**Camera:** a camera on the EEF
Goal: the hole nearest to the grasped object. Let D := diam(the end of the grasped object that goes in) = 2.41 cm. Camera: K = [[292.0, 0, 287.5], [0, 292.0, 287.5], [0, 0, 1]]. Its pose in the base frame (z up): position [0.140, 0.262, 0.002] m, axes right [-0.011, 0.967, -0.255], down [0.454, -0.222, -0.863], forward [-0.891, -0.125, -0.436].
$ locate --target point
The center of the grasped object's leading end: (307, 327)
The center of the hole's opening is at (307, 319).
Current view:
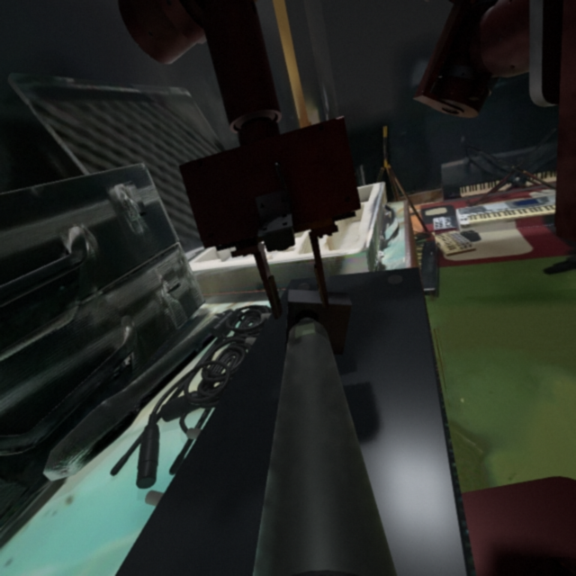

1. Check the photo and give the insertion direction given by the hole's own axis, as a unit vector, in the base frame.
[-1.00, 0.00, 0.00]

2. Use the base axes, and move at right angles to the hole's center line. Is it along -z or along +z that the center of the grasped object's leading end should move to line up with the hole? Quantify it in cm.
0.18 cm +z

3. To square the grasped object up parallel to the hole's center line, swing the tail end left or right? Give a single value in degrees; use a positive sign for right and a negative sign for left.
0

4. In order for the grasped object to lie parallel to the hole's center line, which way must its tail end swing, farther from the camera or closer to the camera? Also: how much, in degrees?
15° farther

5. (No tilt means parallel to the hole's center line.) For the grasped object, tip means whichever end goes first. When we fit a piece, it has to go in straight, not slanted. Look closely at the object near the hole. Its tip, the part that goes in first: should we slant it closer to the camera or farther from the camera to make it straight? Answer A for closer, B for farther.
A

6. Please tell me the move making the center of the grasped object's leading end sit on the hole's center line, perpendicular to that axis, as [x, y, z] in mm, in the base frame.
[0.0, 0.4, 1.8]

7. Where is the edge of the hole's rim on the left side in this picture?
(295, 320)

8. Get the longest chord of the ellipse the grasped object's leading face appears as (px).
22

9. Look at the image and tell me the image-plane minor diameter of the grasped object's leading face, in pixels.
20

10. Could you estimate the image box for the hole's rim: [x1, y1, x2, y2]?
[295, 309, 318, 328]

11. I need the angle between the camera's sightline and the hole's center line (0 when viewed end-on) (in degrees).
33

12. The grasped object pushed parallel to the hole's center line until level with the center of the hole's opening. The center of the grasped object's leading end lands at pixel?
(307, 320)

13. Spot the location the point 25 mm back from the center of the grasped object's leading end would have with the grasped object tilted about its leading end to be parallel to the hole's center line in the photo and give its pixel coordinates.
(308, 342)
